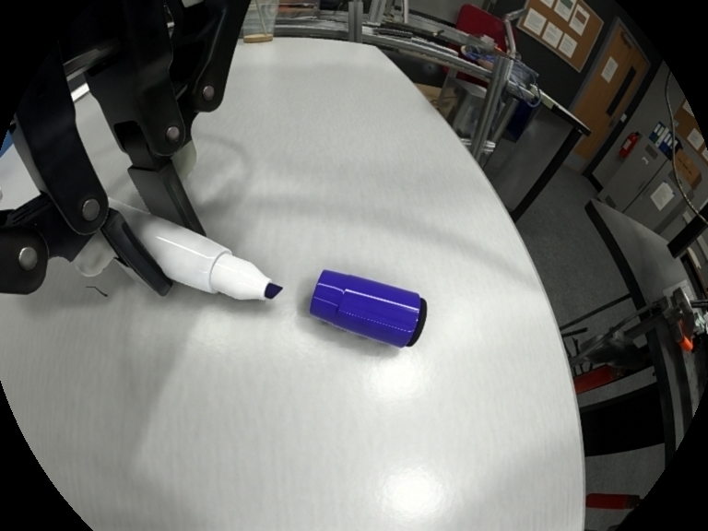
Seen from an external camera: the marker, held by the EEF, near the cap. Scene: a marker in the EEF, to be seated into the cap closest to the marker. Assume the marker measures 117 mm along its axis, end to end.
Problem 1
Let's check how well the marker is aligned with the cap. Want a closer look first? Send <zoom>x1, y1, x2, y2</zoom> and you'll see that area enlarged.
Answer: <zoom>180, 220, 370, 410</zoom>
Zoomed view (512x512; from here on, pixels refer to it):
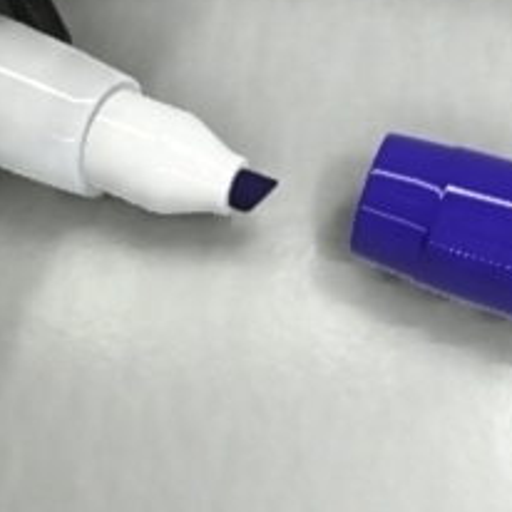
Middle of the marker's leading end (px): [275, 193]
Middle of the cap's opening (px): [369, 192]
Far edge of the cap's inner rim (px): [374, 195]
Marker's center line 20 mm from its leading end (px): [124, 135]
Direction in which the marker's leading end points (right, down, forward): [0.95, 0.32, 0.00]
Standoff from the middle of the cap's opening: 10 mm
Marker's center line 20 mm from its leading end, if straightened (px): [123, 137]
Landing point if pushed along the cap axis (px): [357, 222]

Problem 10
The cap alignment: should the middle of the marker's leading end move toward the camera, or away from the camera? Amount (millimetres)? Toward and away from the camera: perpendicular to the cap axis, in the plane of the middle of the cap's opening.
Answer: Unclear from this view: somewhere between 2 mm toward and 10 mm away. A closer look or another angle would help.

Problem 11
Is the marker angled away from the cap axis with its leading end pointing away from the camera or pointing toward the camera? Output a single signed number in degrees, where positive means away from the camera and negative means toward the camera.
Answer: 0
